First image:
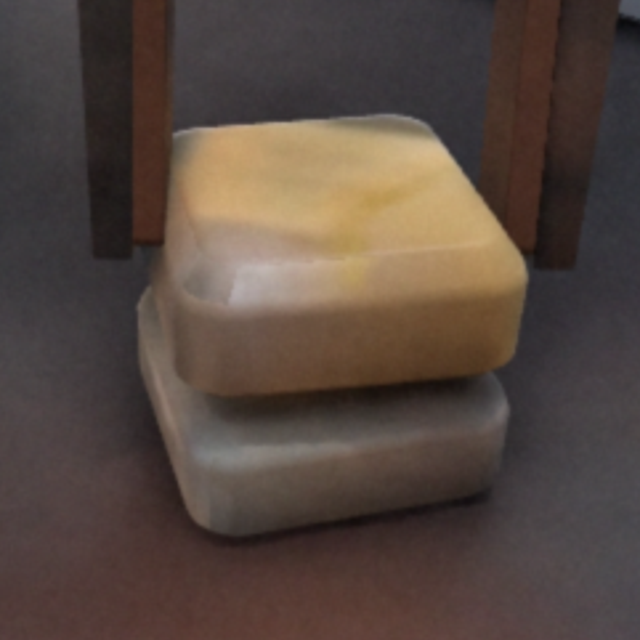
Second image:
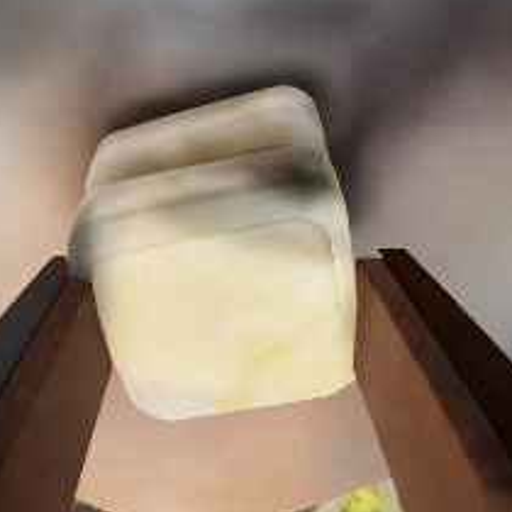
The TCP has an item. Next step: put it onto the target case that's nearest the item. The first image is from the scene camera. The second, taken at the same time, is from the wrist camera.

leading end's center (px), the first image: (315, 296)
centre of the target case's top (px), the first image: (315, 320)
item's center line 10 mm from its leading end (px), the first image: (321, 211)
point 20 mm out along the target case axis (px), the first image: (325, 152)
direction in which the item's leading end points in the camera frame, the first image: [0.01, 0.81, 0.58]
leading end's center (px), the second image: (224, 268)
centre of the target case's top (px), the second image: (226, 250)
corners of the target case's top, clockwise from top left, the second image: (85, 190), (307, 131), (348, 305), (163, 345)
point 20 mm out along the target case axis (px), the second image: (226, 352)
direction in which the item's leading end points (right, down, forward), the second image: [-0.04, -0.69, 0.72]
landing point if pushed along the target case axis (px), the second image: (224, 253)
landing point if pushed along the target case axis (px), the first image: (313, 323)
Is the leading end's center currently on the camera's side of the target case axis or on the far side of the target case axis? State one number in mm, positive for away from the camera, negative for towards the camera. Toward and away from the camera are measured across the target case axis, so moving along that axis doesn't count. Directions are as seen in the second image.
0.6
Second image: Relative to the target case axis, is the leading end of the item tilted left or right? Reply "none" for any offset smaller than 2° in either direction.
none
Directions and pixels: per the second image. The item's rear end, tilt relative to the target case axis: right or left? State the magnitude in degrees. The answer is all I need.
0°
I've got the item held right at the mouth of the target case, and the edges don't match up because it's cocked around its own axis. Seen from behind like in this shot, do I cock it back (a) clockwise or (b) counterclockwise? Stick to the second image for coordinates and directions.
b
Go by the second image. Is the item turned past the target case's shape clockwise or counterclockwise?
clockwise
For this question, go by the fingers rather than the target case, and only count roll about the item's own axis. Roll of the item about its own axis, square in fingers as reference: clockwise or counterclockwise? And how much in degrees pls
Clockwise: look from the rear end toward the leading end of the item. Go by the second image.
counterclockwise, 12°
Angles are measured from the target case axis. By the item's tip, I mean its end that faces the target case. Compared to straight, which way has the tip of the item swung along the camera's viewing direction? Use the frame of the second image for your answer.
Away from the camera
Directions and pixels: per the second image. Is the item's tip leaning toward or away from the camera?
It's leaning away from the camera.
